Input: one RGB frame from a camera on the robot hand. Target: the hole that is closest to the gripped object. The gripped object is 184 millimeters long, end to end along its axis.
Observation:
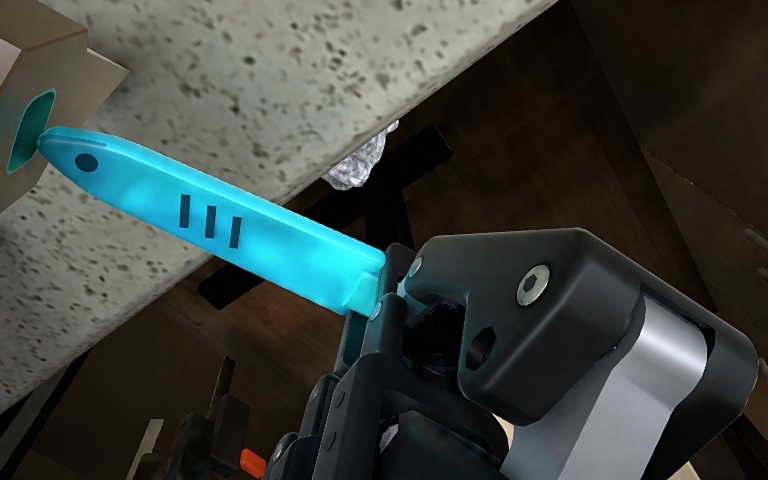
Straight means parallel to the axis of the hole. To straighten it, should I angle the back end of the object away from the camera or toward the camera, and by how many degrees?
Toward the camera, 2.2 degrees

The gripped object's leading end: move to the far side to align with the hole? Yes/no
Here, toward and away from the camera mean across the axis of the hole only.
Yes

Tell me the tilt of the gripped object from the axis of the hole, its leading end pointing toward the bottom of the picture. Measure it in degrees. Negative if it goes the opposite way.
0.7
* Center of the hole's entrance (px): (31, 131)
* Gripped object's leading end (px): (41, 136)
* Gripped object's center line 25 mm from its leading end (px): (145, 184)
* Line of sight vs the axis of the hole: 73.2 degrees
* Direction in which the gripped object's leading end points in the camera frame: [-0.83, -0.43, -0.37]
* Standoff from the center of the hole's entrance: 3 mm
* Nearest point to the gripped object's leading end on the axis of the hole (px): (43, 137)
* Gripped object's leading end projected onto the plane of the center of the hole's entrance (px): (28, 130)
